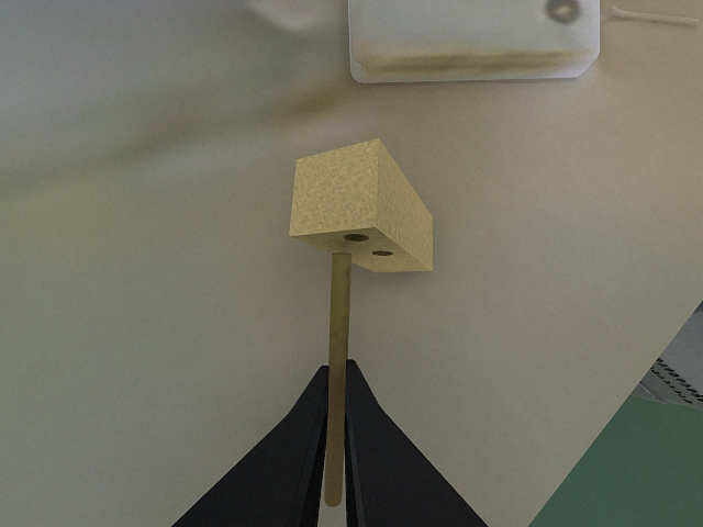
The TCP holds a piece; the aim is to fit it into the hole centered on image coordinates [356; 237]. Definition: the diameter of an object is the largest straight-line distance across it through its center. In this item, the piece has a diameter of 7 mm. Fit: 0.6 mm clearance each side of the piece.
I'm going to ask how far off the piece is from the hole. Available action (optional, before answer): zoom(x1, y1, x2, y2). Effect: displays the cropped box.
zoom(270, 210, 410, 350)
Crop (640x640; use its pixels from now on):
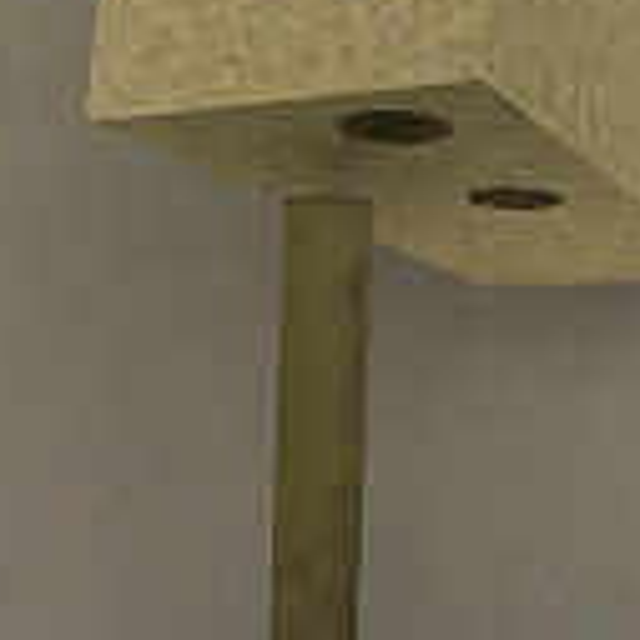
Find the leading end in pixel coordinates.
[329, 199]
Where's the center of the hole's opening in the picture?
[394, 128]
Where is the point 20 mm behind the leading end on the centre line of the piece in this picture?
[320, 455]
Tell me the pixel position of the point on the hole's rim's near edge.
[397, 111]
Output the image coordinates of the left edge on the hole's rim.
[335, 124]
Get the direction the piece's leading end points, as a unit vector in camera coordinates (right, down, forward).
[0.04, -0.99, -0.14]
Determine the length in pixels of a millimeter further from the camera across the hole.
4.0
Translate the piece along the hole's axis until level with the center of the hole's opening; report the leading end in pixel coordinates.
[332, 156]
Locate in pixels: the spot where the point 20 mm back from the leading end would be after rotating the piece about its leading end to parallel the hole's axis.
[312, 467]
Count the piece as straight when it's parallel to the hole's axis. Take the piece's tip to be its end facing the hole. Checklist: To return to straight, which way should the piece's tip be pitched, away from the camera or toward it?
The tip should be pitched 19° away from the camera.
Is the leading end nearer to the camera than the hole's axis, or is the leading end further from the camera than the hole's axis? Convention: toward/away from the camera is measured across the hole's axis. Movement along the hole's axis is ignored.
Further
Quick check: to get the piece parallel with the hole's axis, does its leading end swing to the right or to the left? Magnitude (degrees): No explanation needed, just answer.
1° right
